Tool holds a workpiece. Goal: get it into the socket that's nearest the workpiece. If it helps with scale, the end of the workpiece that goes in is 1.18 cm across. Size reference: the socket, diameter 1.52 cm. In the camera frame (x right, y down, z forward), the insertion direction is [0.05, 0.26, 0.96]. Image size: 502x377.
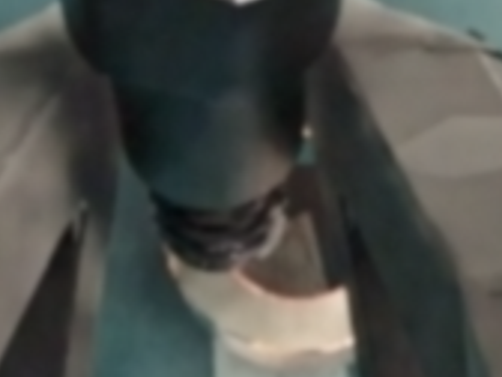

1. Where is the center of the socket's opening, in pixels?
(300, 215)

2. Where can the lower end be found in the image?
(222, 219)

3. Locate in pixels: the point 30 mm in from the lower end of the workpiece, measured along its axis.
(208, 59)

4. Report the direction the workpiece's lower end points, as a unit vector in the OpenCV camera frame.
[0.00, 0.42, 0.91]

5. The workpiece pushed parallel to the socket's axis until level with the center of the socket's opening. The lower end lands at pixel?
(224, 228)

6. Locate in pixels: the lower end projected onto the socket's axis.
(298, 206)

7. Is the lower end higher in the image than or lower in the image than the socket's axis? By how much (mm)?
lower, 1 mm

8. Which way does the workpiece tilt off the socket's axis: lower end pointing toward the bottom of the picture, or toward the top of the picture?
down

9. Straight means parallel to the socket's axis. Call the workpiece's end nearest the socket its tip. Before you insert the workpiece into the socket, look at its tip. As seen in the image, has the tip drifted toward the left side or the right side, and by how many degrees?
The left side, 2 degrees

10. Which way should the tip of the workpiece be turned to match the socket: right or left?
Right

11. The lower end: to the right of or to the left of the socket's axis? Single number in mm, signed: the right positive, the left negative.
-7

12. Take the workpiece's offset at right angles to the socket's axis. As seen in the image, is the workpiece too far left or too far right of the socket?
Too far left
